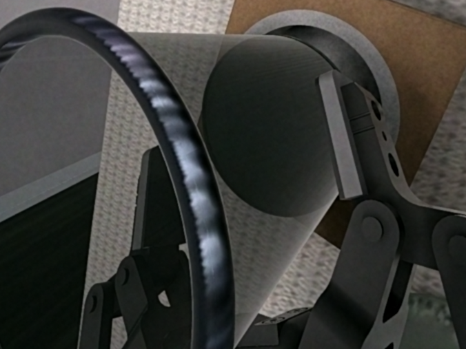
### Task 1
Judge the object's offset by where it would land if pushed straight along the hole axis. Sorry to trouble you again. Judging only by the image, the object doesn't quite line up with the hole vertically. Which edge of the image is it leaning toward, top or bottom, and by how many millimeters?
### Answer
Bottom, 2.0 mm

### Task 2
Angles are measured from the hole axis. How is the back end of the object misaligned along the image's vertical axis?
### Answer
Tilted up

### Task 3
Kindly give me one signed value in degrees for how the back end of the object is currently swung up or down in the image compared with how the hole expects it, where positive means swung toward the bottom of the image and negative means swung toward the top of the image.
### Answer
-5°

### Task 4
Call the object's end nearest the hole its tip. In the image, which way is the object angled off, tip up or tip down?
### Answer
Tip down

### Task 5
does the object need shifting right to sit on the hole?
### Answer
yes

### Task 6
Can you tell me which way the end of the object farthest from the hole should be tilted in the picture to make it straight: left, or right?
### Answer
Right

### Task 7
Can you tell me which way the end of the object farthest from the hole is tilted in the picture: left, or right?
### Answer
Left
